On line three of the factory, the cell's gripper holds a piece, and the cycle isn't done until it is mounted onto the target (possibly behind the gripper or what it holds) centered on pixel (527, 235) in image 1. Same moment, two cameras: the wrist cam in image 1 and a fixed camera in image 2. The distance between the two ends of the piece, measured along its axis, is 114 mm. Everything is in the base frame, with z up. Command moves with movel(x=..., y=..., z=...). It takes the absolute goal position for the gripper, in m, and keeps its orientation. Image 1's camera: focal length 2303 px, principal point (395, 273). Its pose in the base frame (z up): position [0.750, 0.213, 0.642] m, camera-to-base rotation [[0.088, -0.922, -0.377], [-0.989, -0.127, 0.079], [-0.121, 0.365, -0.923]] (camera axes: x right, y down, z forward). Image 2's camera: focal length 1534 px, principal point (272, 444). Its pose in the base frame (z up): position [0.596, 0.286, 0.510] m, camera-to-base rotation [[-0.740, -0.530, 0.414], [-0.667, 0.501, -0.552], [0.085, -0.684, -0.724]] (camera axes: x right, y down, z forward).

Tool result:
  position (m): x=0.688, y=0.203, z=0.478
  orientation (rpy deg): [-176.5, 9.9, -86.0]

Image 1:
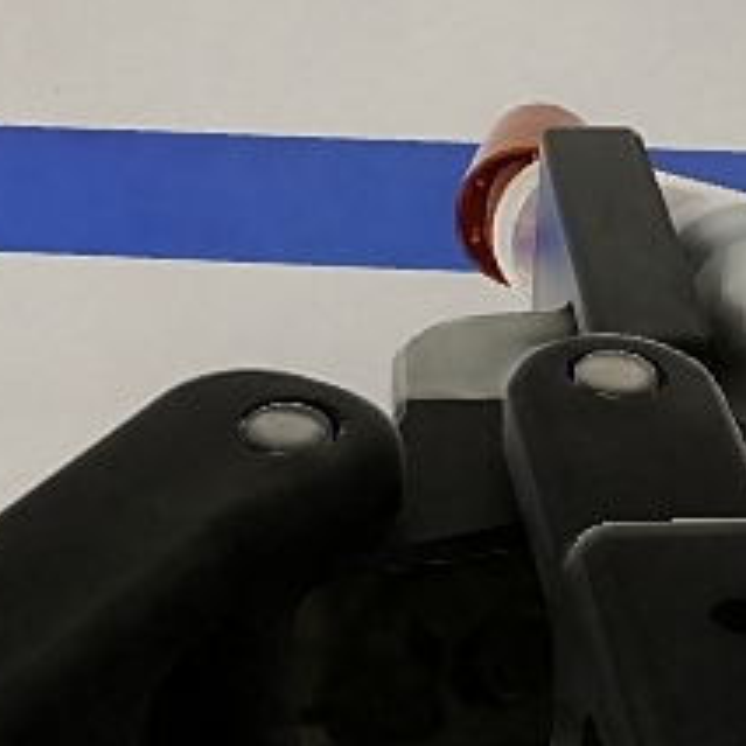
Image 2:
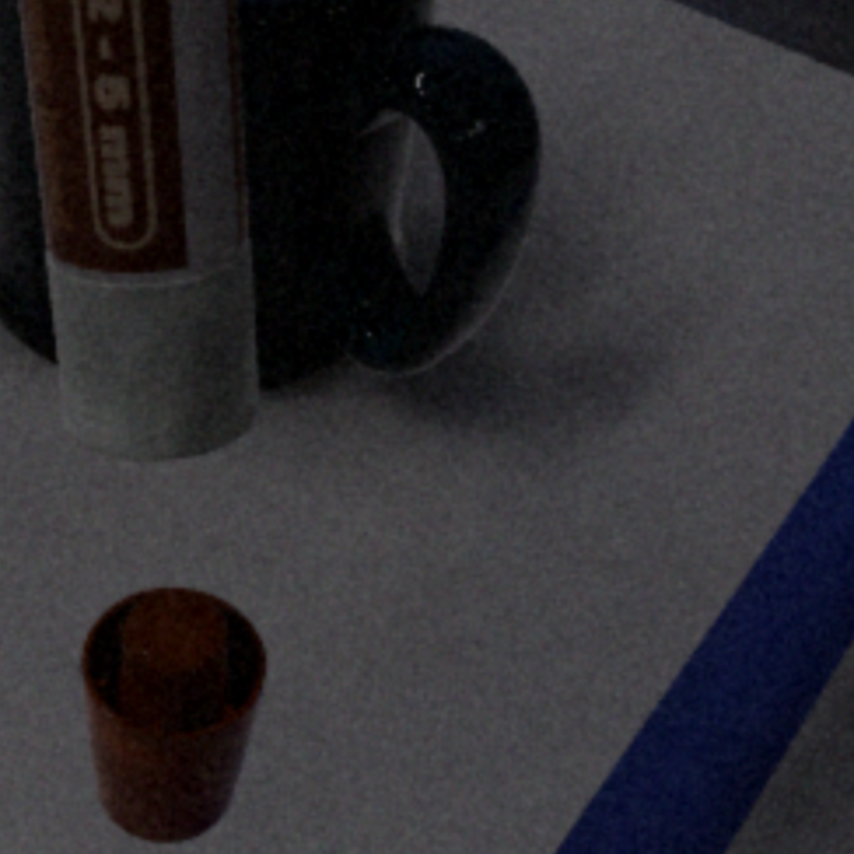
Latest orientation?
[-176.5, 9.9, -86.0]
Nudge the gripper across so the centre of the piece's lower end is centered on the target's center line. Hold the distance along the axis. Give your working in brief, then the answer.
Now at x=0.688, y=0.203, z=0.478
Move by x=-0.008, y=0.005, z=0.000
x: 0.688 - 0.008 = 0.680
y: 0.203 + 0.005 = 0.208
z: 0.478 + 0.000 = 0.478
So: movel(x=0.680, y=0.208, z=0.478)
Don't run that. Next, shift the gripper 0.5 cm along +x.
movel(x=0.693, y=0.203, z=0.478)
